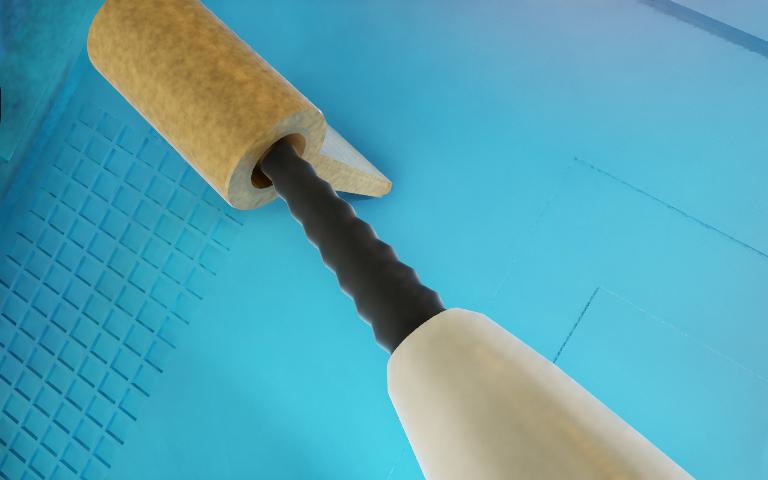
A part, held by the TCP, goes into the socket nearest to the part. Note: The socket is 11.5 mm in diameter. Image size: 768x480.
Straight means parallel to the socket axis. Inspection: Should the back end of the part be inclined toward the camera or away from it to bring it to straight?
The back end should be inclined 6° away from the camera.
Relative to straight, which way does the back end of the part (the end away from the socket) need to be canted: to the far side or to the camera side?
Far side
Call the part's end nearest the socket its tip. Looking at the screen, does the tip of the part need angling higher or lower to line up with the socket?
Lower
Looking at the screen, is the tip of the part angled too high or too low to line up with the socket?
Too high
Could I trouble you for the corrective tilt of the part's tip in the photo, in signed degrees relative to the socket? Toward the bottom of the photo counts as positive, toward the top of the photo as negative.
+6°
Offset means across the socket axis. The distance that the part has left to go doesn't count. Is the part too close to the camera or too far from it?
Too close
